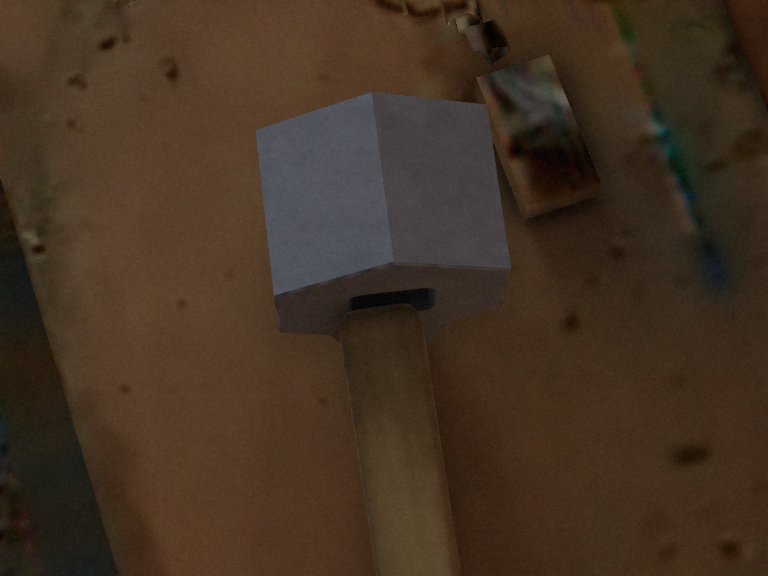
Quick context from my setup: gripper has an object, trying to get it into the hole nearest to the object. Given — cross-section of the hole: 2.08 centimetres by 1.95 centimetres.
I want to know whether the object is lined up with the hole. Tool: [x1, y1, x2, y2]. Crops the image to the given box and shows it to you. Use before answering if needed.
[220, 200, 590, 570]
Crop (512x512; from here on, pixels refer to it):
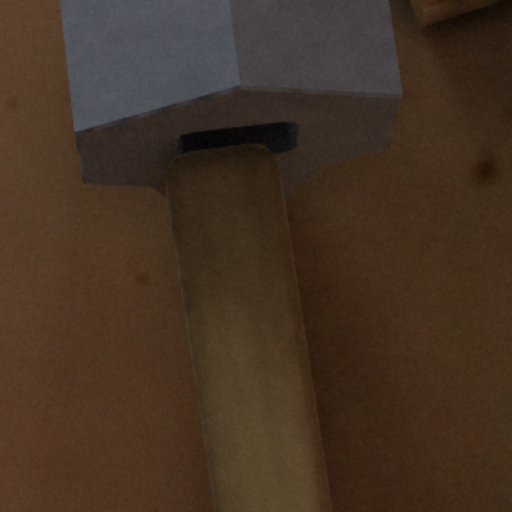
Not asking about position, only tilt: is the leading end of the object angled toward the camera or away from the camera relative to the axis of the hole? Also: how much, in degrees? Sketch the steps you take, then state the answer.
If it were straight, the object would be seen about 75° from end-on
It's seen about 68° from end-on
Its tail end leans 75 - 68 = 7° toward the camera, so its leading end points away from the camera
=> Away, 7°
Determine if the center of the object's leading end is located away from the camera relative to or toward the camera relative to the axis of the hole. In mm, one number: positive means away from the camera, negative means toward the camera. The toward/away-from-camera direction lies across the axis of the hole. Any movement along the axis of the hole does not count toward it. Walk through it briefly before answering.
Leading end at [219, 164], hole at [238, 142]
Gap along the axis ≈ 1.8 mm
Pushed straight in, it lands at [218, 154]
Its miss has a component of 8.8 px away from the camera
Scale that way ≈ 1.57 px/mm
Offset = 8.8 / 1.57 = 5.6 mm
=> 5.6
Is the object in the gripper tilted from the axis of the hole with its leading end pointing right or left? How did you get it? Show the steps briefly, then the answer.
Leading end at [219, 164]
50 mm back along its center line: [263, 442]
If it were straight, that would be at [256, 451]
The difference has a component of 8.1 px right
At about 6.04 px/mm, that's 8.1 / 6.04 = 1.3 mm
Its tail end leans asin(1.3 / 50) = 1° that way, so its leading end points left
=> Left
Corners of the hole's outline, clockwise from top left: [176, 133], [300, 119], [296, 151], [177, 165]
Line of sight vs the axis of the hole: 74°
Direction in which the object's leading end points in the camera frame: [-0.14, -0.91, 0.39]
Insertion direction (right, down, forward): [-0.12, -0.95, 0.28]
